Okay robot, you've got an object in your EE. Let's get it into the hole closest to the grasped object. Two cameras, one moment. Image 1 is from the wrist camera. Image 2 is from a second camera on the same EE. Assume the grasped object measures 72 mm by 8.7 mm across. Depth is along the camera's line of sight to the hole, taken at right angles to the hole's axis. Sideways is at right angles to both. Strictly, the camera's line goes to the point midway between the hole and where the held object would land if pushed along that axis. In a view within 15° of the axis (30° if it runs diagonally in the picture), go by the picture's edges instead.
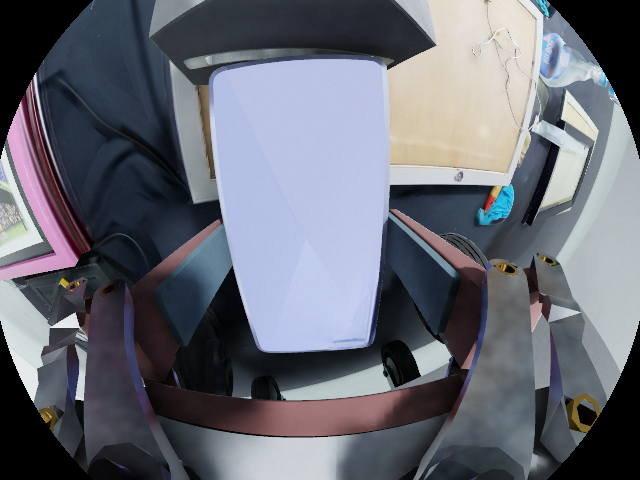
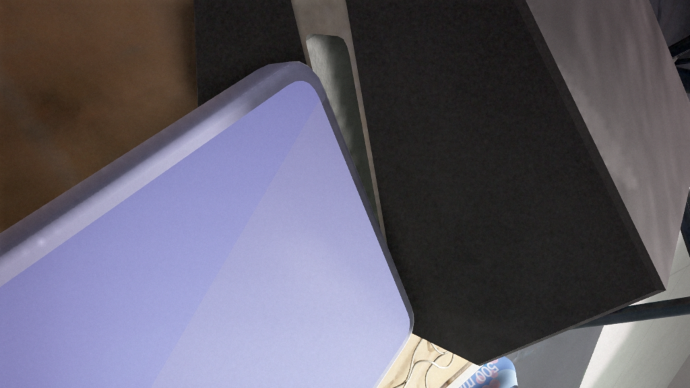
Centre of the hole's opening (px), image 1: [294, 53]
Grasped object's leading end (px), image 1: [296, 58]
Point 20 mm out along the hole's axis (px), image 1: [295, 95]
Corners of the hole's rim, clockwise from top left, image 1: [204, 56], [377, 57], [368, 63], [208, 65]
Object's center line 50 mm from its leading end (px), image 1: [302, 175]
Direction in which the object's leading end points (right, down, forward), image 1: [-0.04, -0.91, -0.40]
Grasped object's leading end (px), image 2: [362, 211]
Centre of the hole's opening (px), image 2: [357, 194]
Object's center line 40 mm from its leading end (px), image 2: [223, 361]
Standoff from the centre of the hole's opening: 4.2 mm
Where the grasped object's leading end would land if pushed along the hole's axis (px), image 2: [373, 199]
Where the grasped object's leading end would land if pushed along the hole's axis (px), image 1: [295, 49]
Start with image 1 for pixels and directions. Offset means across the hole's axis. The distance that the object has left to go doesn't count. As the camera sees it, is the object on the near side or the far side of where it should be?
the near side
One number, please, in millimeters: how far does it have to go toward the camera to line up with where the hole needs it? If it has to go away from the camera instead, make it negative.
-4.0 mm
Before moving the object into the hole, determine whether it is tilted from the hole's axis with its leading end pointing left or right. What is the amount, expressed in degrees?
0°
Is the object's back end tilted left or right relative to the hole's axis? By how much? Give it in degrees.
0°
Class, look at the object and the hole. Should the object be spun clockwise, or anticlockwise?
clockwise
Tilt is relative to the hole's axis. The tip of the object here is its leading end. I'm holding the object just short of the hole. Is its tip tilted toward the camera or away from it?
Toward the camera.
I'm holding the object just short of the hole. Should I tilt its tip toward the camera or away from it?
Away from the camera.
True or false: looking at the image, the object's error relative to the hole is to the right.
True
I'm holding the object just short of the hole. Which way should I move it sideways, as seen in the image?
Left.
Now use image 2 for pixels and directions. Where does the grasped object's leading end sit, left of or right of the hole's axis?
Right
